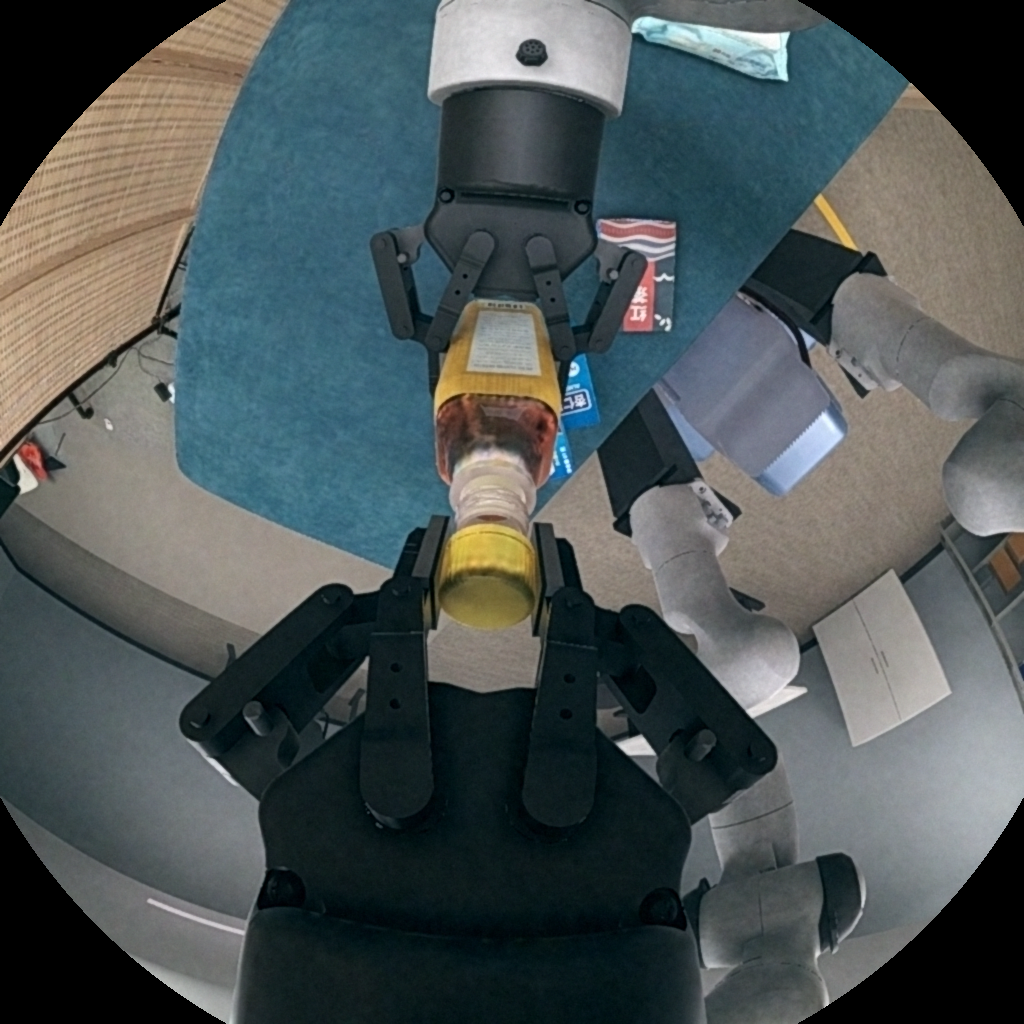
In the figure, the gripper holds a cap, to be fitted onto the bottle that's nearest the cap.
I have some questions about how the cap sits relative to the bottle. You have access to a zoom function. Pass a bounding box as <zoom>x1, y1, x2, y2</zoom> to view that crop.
<zoom>390, 470, 560, 640</zoom>
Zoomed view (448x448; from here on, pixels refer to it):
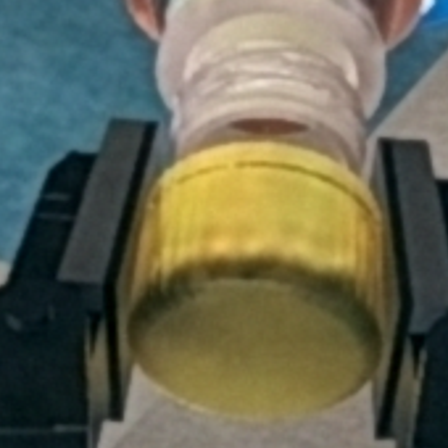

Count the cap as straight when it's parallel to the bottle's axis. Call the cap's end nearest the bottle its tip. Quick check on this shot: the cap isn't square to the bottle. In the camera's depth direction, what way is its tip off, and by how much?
Away from the camera, 2°

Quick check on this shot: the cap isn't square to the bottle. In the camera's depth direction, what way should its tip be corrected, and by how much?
Toward the camera, 2°

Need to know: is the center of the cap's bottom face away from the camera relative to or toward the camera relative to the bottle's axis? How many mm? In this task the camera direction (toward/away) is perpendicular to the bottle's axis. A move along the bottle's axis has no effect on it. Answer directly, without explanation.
away, 2.0 mm

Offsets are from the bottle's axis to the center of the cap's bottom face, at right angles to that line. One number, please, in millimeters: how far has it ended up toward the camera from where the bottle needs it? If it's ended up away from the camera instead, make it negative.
-2.0 mm
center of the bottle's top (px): x=266, y=175
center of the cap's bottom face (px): x=262, y=223
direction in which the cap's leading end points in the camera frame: [0.01, -0.67, 0.74]
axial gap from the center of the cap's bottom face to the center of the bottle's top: 6.8 mm
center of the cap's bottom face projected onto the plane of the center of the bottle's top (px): x=264, y=184
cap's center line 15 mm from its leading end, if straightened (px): x=258, y=319
